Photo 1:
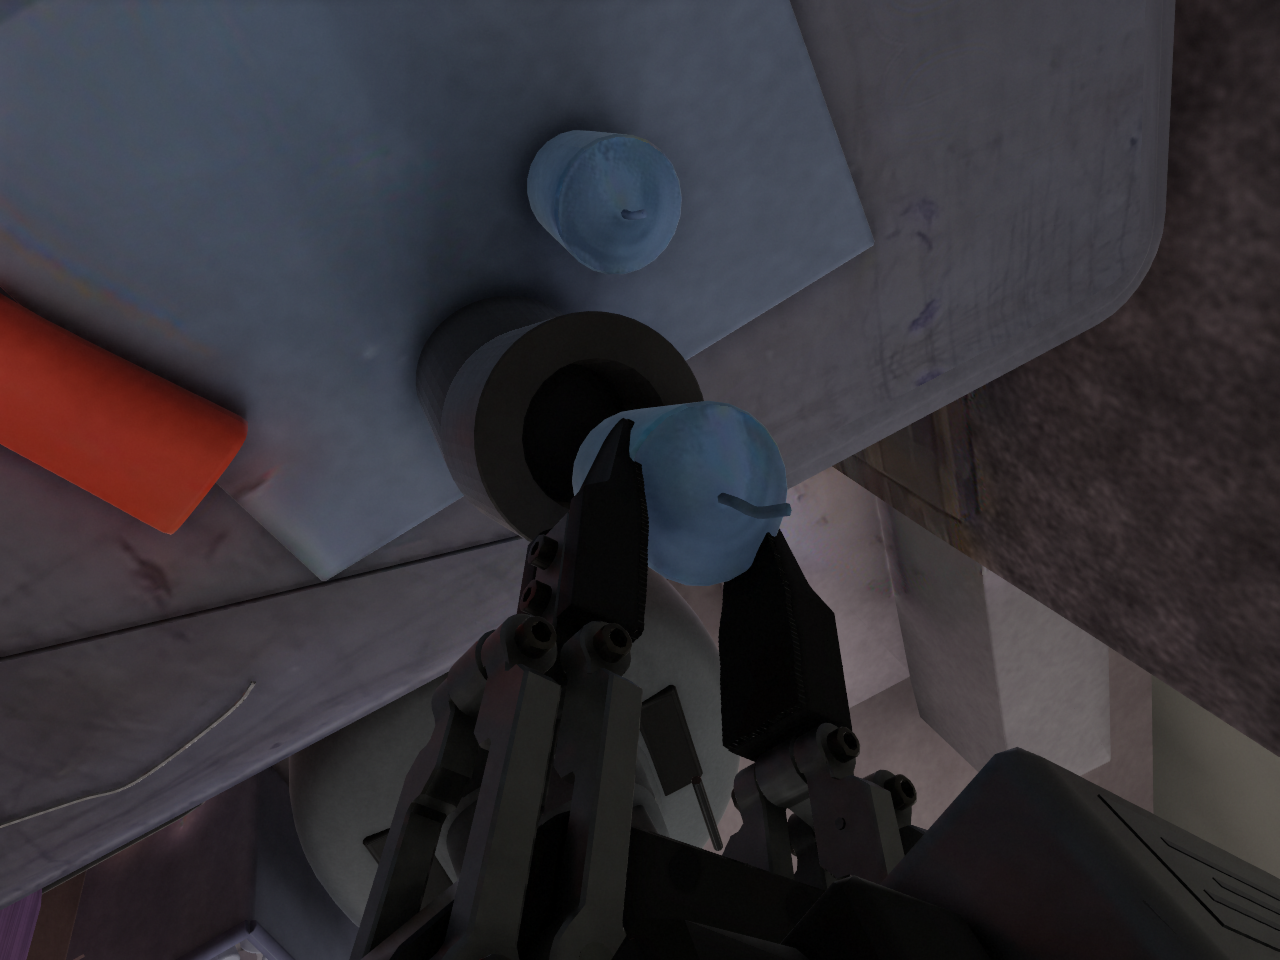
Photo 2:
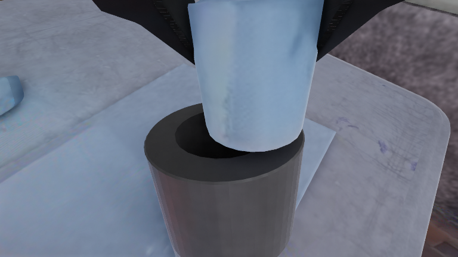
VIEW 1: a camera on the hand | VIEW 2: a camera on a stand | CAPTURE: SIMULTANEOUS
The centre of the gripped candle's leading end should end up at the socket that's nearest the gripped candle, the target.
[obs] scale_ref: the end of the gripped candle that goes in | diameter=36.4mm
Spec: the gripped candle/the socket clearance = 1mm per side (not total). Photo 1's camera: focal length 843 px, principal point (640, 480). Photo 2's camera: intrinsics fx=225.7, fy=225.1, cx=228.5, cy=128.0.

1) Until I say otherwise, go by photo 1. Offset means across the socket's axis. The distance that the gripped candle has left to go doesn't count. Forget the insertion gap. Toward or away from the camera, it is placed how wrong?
Too far away from the camera
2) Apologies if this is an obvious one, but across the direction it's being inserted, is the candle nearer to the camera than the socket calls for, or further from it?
further
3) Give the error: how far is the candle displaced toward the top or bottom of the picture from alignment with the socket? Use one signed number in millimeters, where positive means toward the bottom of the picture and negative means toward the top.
+8 mm
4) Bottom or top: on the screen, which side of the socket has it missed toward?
bottom
